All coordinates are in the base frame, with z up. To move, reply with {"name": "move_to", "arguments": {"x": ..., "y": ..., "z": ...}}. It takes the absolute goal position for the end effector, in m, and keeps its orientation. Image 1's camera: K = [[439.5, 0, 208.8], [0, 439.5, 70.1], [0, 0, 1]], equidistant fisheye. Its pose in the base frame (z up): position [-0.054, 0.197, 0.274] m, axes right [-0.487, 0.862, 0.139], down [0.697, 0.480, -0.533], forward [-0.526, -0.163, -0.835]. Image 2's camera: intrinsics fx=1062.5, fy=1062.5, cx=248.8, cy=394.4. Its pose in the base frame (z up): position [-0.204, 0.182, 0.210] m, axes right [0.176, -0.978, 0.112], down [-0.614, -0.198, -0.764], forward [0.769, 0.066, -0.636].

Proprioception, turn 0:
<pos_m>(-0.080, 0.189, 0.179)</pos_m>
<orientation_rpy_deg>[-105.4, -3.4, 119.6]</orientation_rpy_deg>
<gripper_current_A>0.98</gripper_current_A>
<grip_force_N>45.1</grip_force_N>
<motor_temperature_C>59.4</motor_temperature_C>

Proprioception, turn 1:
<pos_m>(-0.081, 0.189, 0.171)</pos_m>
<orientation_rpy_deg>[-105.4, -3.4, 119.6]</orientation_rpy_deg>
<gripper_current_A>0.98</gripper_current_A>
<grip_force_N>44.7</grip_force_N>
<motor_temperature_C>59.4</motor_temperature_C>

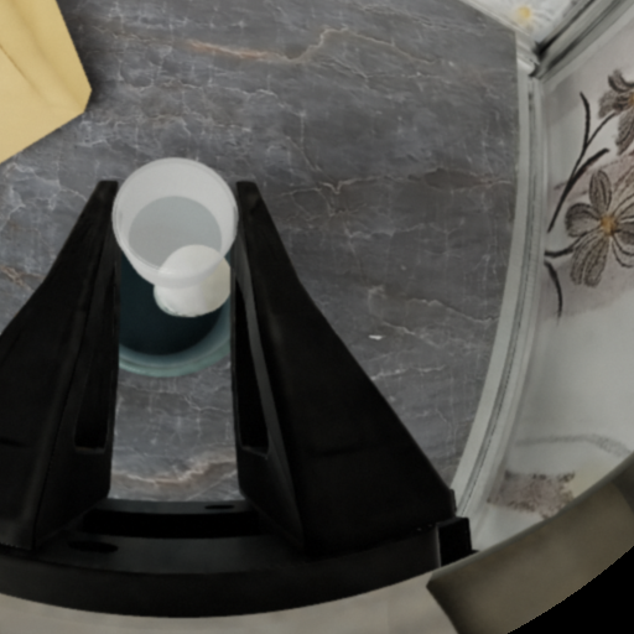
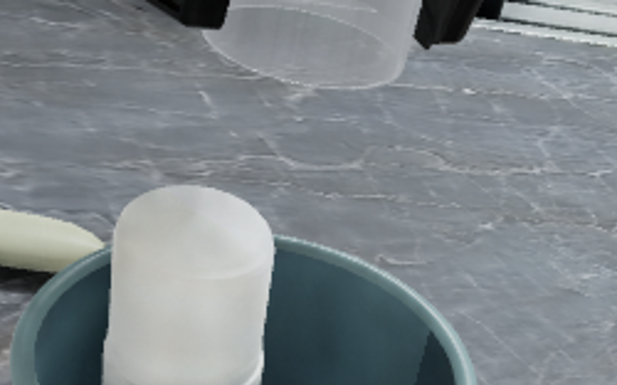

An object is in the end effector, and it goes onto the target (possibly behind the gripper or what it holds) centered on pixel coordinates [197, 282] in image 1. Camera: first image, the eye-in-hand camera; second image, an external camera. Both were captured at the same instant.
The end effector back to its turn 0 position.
{"name": "move_to", "arguments": {"x": -0.080, "y": 0.189, "z": 0.179}}

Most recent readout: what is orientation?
[-105.4, -3.4, 119.6]

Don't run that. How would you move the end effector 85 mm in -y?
{"name": "move_to", "arguments": {"x": -0.081, "y": 0.104, "z": 0.171}}
